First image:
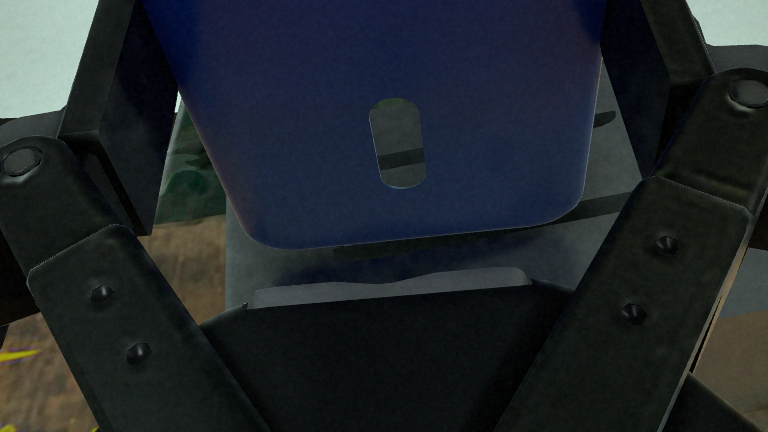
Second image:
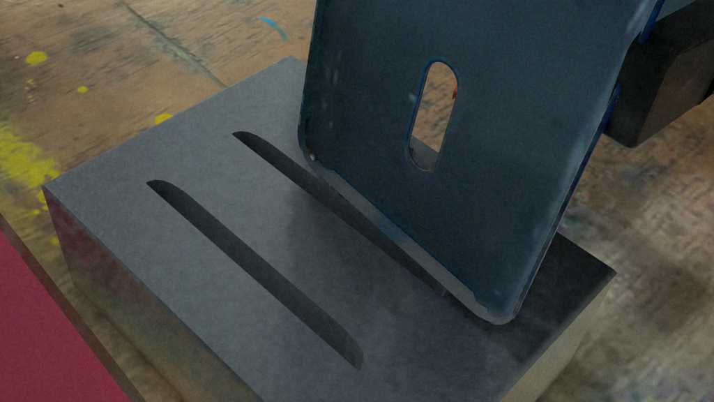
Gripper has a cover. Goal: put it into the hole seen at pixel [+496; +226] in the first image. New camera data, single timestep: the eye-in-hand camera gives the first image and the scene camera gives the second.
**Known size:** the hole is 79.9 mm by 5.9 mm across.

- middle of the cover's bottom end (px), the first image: (413, 234)
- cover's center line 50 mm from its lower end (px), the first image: (390, 86)
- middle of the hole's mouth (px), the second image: (335, 203)
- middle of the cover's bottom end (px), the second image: (393, 233)
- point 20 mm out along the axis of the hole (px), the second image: (339, 148)
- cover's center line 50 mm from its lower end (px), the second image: (440, 65)
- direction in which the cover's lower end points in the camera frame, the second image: [-0.17, 0.75, 0.64]
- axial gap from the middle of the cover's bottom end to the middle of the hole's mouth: 0.0037 m
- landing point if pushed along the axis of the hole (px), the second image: (391, 243)
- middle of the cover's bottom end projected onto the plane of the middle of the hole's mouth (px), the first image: (415, 244)
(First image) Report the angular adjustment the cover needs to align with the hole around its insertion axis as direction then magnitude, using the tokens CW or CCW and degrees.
CCW 6
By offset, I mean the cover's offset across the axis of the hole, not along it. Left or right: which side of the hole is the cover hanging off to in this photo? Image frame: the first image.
left
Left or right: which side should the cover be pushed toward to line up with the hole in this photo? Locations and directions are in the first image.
right
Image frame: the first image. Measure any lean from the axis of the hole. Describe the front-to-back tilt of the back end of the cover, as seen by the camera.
Leaning toward the camera
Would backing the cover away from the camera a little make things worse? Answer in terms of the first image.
No
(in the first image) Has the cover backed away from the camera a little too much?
No
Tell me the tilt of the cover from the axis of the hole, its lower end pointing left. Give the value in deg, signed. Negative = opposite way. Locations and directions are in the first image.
1
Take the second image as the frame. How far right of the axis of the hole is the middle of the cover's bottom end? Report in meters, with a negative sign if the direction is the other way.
0.0163
